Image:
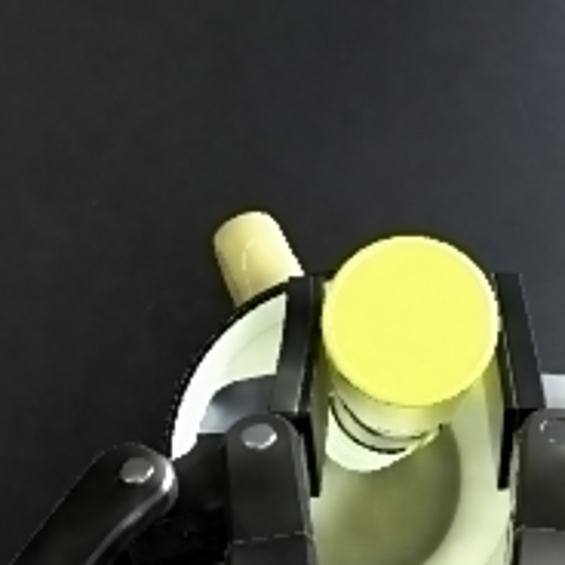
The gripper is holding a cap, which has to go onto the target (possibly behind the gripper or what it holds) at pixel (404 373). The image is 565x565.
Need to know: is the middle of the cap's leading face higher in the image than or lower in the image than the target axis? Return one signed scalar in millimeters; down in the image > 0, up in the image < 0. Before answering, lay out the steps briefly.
Lower end at (404, 358), target at (404, 373)
Gap along the axis ≈ 3.3 mm
Pushed straight on, it lands at (402, 361)
Its miss has a component of 12.5 px up in the image
Scale that way ≈ 4.83 px/mm
Offset = 12.5 / 4.83 = 2.6 mm
=> -2.6
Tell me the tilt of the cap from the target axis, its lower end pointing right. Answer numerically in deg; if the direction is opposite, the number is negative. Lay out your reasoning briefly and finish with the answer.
Lower end at (404, 358)
20 mm back along its center line: (408, 332)
If it were straight, that would be at (418, 338)
The difference has a component of 10.4 px left
At about 5.57 px/mm, that's 10.4 / 5.57 = 1.9 mm
Its upper end leans asin(1.9 / 20) = 5° that way, so its lower end points right
=> +5
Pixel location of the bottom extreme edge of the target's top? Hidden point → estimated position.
(404, 434)
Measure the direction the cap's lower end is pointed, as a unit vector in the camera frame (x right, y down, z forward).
[-0.04, 0.23, 0.97]
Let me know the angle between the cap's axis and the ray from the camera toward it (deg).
13 degrees
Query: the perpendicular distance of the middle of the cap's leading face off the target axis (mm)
2.6 mm
